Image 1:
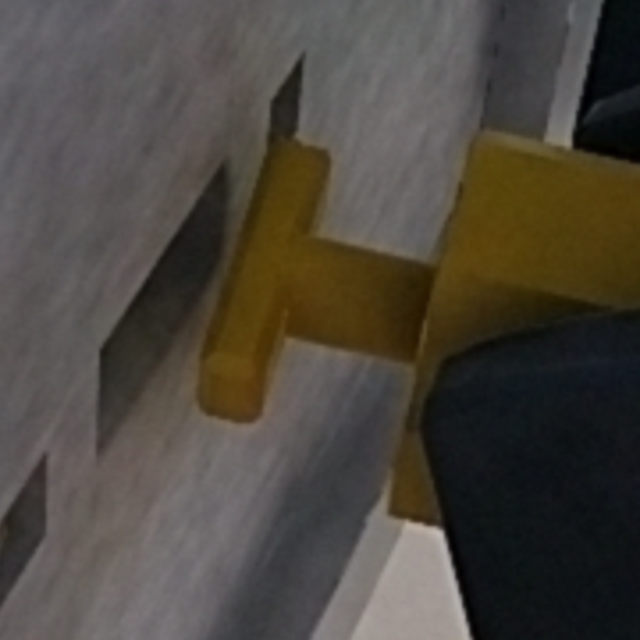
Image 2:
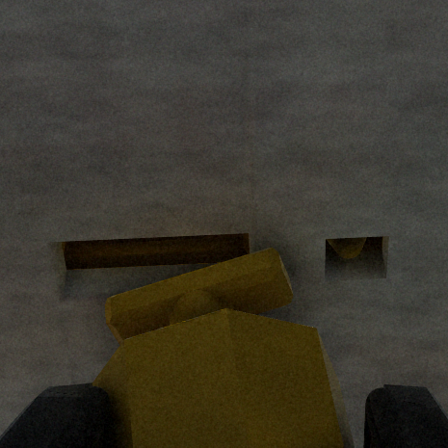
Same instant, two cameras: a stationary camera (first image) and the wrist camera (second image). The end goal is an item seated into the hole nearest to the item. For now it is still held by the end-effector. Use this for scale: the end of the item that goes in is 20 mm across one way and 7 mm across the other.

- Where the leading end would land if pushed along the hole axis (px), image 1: [192, 259]
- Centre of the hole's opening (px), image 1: [165, 303]
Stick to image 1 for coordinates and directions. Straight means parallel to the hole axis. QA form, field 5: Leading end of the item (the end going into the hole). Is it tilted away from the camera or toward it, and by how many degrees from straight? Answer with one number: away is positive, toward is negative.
-7°
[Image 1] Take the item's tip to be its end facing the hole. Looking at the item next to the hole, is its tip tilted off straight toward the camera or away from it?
Its tip is tilted off toward the camera.
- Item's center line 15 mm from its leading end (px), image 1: [453, 323]
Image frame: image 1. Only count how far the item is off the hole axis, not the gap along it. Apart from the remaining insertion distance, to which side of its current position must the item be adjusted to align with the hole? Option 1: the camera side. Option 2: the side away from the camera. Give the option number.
1
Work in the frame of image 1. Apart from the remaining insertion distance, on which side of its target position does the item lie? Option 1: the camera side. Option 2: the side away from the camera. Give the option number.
2
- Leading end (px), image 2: [197, 284]
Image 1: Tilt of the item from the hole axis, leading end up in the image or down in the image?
Down
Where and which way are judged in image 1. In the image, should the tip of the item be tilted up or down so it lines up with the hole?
up
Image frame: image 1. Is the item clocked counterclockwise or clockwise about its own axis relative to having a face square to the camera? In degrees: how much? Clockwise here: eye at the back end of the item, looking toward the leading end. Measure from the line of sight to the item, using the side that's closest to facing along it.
Clockwise, 36 degrees
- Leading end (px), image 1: [233, 270]
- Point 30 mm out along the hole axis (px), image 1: [608, 431]
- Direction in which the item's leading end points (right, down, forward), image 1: [-0.97, -0.23, 0.08]
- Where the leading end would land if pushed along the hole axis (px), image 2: [197, 265]
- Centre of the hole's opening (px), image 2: [154, 268]
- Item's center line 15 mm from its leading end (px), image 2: [213, 399]
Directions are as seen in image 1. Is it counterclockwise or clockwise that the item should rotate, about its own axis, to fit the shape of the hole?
Clockwise
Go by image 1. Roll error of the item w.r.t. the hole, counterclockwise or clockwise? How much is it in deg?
Counterclockwise, 14 degrees
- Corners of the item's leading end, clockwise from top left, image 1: [273, 125], [267, 189], [192, 420], [195, 360]
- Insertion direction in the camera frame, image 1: [-0.94, -0.27, 0.20]
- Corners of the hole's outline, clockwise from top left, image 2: [53, 246], [248, 237], [250, 289], [63, 298]
